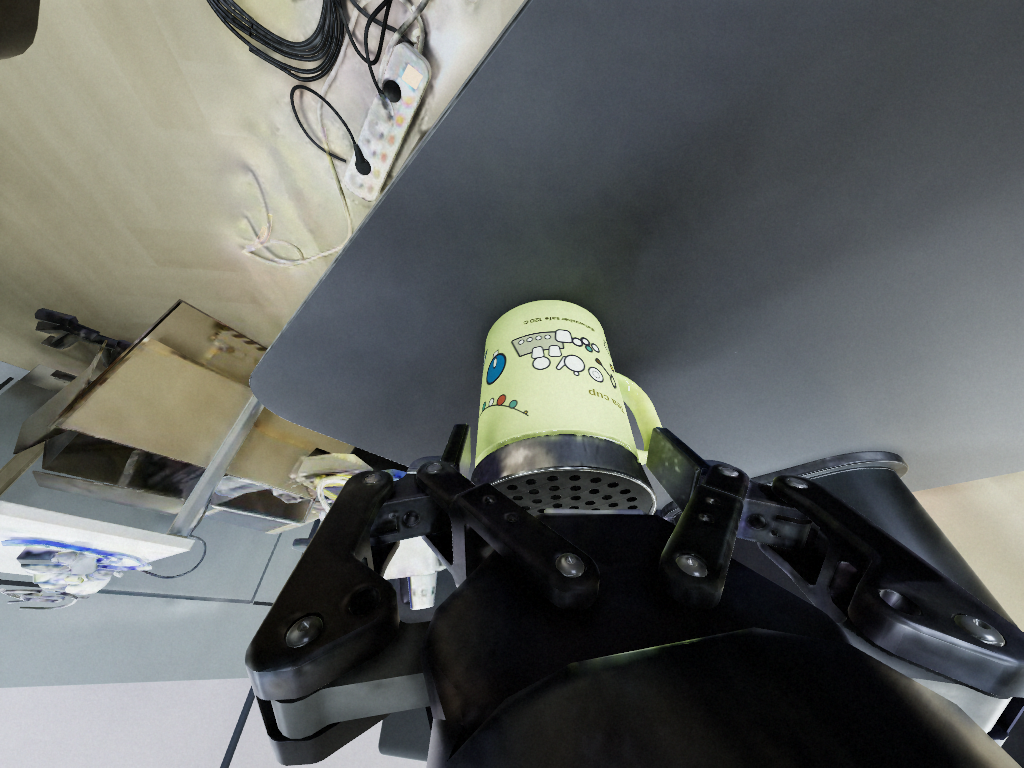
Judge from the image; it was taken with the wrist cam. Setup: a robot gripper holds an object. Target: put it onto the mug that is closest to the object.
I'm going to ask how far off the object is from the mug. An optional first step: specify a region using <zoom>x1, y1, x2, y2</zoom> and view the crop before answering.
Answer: <zoom>390, 270, 730, 610</zoom>
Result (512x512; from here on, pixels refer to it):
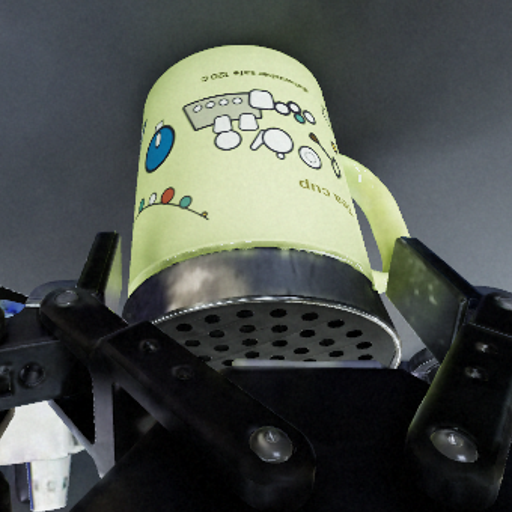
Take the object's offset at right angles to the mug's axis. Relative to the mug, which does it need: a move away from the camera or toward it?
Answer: away
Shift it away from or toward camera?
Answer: Away
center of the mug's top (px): [250, 305]
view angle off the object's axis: 63°
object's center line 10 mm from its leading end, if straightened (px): [251, 347]
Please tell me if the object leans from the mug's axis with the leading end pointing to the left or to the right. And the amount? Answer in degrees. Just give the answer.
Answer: left, 1°
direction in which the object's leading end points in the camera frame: [-0.01, -0.72, 0.70]
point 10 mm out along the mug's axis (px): [252, 333]
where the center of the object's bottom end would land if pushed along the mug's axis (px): [247, 300]
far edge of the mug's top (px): [253, 348]
